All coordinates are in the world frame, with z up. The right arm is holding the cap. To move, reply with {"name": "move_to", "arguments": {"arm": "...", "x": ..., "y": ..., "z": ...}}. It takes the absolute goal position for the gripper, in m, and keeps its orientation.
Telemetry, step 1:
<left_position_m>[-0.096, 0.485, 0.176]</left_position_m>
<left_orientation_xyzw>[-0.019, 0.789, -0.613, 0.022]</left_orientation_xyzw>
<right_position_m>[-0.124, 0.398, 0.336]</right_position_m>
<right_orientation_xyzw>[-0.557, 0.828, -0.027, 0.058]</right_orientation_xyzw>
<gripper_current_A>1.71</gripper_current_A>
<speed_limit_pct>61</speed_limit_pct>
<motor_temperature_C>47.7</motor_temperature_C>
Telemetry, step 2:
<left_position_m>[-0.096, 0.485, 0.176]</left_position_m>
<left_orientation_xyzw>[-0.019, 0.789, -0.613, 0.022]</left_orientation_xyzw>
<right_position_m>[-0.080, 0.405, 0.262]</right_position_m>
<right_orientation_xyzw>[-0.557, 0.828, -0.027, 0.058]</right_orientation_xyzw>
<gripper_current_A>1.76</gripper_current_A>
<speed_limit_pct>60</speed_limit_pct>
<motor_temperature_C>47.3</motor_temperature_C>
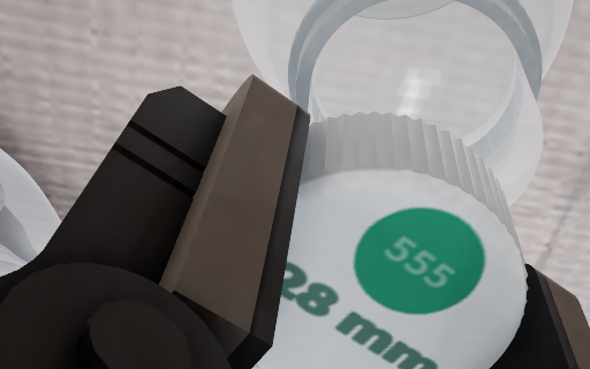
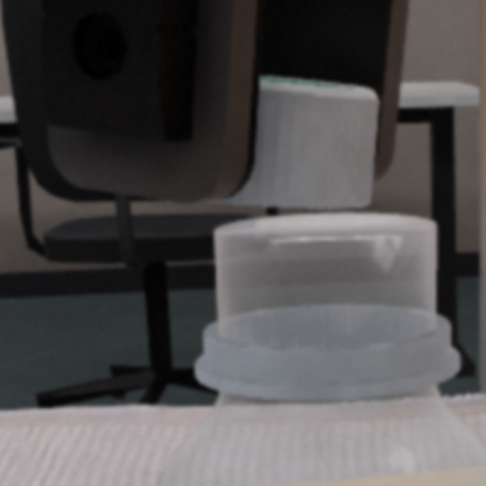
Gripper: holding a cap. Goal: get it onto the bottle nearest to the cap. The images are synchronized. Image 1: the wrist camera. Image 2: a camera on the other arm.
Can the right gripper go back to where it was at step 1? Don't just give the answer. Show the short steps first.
Now at [-0.080, 0.405, 0.262]
Move by [-0.044, -0.007, 0.074]
x: -0.080 - 0.044 = -0.124
y: 0.405 - 0.007 = 0.398
z: 0.262 + 0.074 = 0.336
Final answer: {"name": "move_to", "arguments": {"arm": "right", "x": -0.124, "y": 0.398, "z": 0.336}}
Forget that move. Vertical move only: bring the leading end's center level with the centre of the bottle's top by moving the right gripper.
{"name": "move_to", "arguments": {"arm": "right", "x": -0.080, "y": 0.405, "z": 0.258}}
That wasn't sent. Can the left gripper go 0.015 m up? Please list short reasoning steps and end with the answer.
Now at [-0.096, 0.485, 0.176]
Move by [0.000, 0.000, 0.015]
x: -0.096 + 0.000 = -0.096
y: 0.485 + 0.000 = 0.485
z: 0.176 + 0.015 = 0.191
Final answer: {"name": "move_to", "arguments": {"arm": "left", "x": -0.096, "y": 0.485, "z": 0.191}}
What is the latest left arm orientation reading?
[-0.019, 0.789, -0.613, 0.022]
